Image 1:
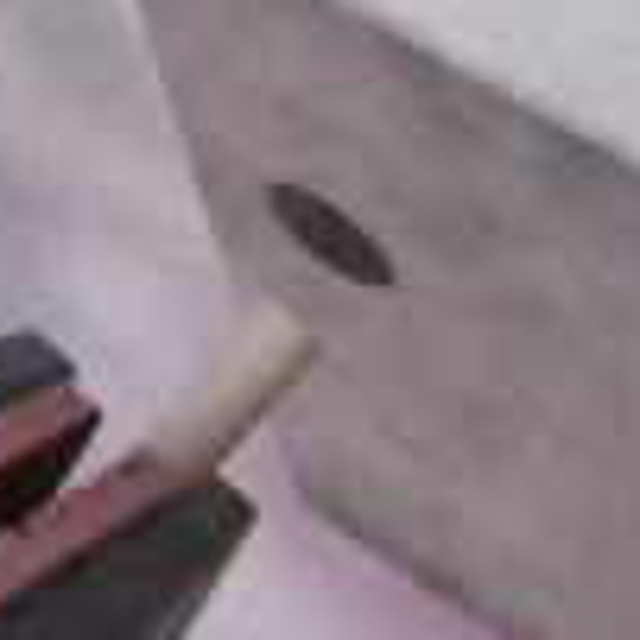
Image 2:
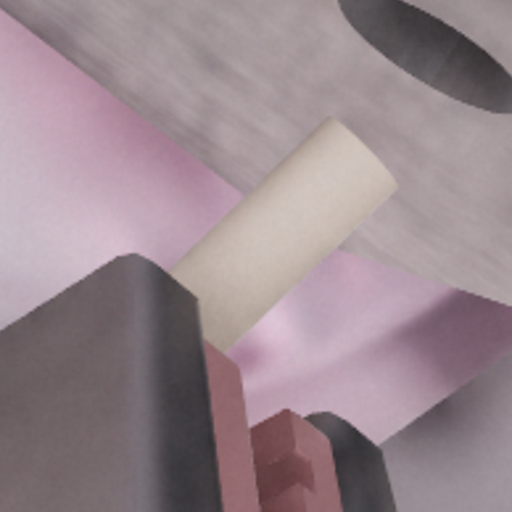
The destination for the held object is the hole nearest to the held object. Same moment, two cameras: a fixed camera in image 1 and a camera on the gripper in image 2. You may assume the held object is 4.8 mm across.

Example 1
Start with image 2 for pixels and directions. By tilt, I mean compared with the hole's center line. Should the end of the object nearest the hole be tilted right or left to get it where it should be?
left
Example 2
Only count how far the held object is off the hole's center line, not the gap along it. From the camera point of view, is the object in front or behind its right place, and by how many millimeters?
Behind, 2.2 mm
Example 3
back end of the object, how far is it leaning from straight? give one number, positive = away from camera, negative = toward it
+5°
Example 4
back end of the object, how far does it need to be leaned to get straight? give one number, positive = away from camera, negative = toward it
-5°
